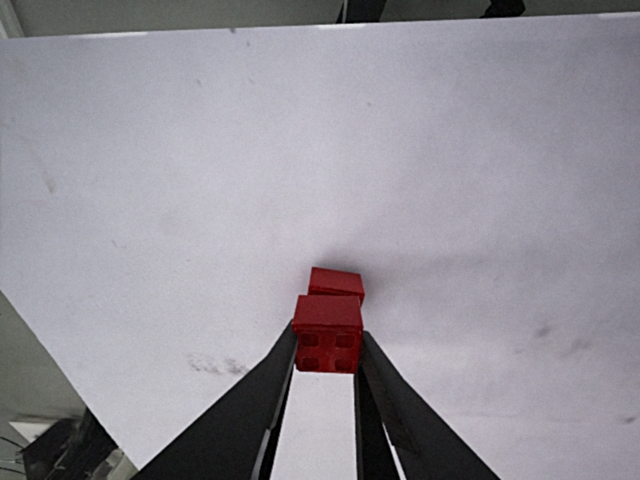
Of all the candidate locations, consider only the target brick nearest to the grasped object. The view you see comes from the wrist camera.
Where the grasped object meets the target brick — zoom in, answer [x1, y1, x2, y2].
[260, 230, 390, 360]
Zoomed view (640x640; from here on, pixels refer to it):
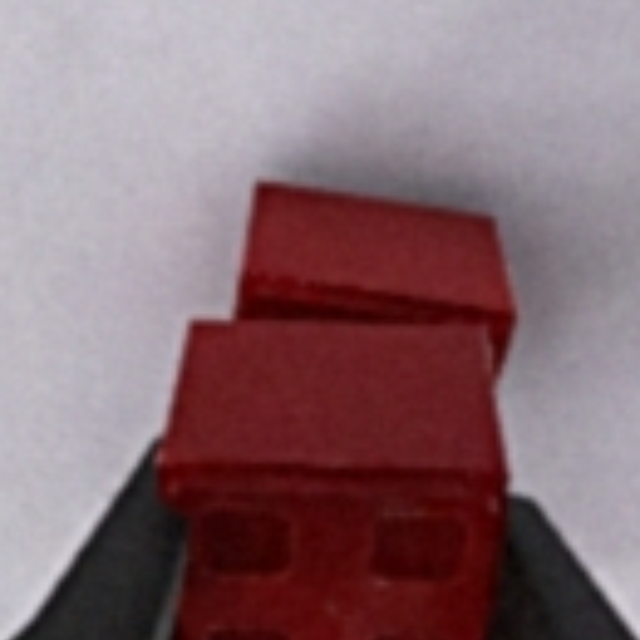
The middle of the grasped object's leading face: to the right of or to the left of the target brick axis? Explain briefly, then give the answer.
Leading end at (334, 433), target brick at (355, 411)
Gap along the axis ≈ 3.4 mm
Pushed straight on, it lands at (334, 411)
Its miss has a component of 21.3 px to the left
Scale that way ≈ 8.84 px/mm
Offset = 21.3 / 8.84 = 2.4 mm
Answer: Left
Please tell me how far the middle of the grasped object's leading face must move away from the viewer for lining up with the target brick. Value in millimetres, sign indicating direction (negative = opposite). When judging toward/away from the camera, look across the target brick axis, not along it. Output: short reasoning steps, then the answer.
Leading end at (334, 433), target brick at (355, 411)
Gap along the axis ≈ 3.4 mm
Pushed straight on, it lands at (334, 411)
Its miss has a component of 0.0 px away from the viewer
Scale that way ≈ 6.81 px/mm
Offset = 0.0 / 6.81 = 0.0 mm
Answer: 0.0
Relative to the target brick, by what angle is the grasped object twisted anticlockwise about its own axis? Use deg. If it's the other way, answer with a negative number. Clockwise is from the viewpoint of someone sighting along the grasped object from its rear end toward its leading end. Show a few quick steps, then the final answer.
Across its leading end, its midline runs from (194, 429) to (475, 438)
Matched to the target brick, that would run from (195, 412) to (472, 455)
So it's rolled about 9° anticlockwise
Answer: 9
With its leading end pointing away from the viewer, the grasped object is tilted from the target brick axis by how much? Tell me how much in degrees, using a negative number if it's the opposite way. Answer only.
0
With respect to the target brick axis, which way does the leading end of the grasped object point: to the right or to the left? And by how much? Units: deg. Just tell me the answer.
0 deg
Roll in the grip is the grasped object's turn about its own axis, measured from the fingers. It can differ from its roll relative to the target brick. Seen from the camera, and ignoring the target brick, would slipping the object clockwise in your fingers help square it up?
Yes
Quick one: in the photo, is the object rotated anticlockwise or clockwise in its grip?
It's rotated anticlockwise in its grip.
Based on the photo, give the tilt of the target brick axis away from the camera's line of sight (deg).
43
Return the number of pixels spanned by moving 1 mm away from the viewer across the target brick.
6.8
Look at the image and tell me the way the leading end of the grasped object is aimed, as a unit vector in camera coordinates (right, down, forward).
[0.05, -0.41, 0.91]
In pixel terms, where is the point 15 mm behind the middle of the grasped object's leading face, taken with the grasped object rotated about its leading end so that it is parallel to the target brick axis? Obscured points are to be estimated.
(331, 549)
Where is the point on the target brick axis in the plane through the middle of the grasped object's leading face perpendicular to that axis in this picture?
(355, 434)
